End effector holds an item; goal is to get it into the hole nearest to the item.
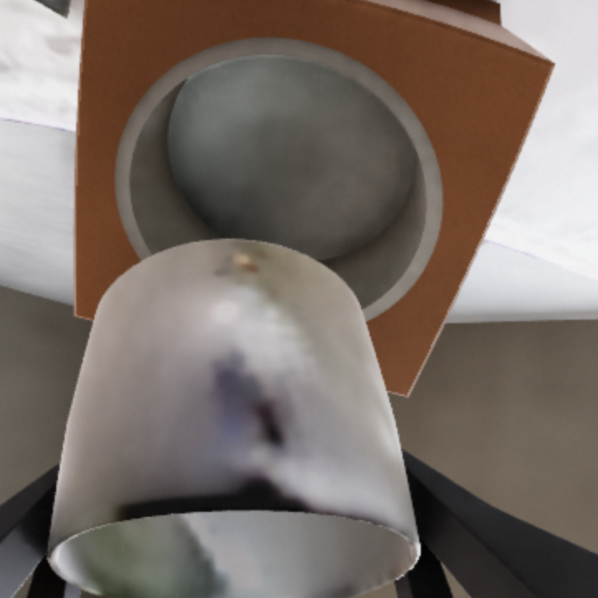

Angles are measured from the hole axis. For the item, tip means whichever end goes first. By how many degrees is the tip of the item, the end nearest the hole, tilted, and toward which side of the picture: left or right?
14° to the left

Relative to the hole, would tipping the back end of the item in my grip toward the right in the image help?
No

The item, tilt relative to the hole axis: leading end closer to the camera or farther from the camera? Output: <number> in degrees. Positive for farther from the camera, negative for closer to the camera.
-10

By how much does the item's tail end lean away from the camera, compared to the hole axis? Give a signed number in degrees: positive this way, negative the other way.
10

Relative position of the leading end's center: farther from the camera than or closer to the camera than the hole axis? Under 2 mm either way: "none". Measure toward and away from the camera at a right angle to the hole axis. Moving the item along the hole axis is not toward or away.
farther

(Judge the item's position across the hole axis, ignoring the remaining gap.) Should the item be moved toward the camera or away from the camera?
toward the camera
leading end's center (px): (230, 334)
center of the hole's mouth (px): (275, 205)
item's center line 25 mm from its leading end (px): (232, 436)
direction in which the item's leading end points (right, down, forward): [-0.04, -0.81, 0.59]

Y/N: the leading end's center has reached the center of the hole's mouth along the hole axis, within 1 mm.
no
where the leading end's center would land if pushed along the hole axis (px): (245, 284)
